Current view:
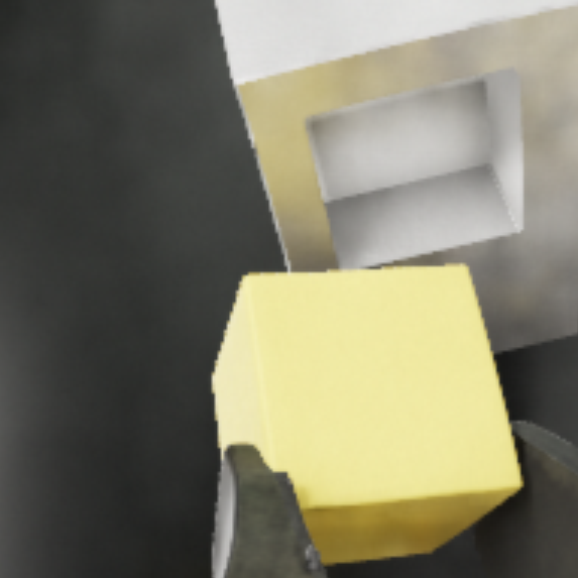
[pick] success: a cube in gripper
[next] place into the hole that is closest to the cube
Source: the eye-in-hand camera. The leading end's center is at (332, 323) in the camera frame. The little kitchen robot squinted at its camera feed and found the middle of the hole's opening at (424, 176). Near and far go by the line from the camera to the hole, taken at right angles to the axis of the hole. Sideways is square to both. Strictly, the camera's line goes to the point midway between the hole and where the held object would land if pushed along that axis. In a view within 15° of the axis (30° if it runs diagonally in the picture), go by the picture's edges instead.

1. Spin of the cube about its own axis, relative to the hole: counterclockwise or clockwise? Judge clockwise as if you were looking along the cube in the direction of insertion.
clockwise

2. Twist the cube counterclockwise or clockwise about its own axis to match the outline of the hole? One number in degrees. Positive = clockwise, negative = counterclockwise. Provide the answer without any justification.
-20

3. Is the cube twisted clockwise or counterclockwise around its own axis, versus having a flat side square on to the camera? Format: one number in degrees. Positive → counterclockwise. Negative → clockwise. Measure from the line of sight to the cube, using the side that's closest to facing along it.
-20

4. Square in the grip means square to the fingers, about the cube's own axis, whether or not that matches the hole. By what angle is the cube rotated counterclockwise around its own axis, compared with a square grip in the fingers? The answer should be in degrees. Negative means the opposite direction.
1

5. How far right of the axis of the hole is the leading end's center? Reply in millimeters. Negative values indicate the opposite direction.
-21.9

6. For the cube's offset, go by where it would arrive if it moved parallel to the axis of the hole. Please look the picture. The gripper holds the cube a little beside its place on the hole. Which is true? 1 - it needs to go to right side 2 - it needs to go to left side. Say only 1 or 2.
1

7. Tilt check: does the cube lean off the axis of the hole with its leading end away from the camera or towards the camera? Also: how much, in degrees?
towards, 15 degrees

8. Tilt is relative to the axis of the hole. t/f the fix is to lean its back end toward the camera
true

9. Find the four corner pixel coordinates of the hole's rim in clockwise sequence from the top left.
(302, 116), (518, 65), (524, 230), (338, 273)

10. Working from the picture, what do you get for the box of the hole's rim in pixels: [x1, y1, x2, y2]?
[302, 65, 524, 273]

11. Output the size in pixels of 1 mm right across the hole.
5.6

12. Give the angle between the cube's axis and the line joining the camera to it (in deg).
65 degrees

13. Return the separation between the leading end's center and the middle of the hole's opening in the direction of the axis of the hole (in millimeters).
25.6 mm

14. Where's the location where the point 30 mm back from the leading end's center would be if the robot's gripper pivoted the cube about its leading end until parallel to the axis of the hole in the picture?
(362, 487)

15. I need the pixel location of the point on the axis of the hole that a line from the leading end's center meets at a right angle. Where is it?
(464, 281)

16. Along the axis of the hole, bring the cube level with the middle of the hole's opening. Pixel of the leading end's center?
(308, 215)
